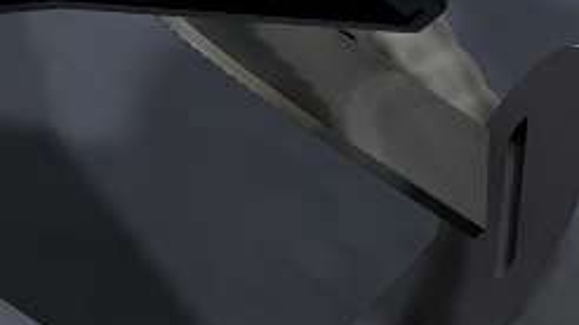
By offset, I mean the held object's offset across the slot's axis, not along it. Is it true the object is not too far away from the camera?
No
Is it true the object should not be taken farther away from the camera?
Yes
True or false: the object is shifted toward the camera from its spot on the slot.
False
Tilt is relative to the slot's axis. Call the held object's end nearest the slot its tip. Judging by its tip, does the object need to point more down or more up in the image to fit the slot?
up
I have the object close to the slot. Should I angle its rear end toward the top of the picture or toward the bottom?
Bottom
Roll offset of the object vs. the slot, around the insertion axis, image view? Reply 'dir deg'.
ccw 13
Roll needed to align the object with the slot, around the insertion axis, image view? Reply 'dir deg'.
cw 13
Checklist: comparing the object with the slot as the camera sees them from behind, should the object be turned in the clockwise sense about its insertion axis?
Yes
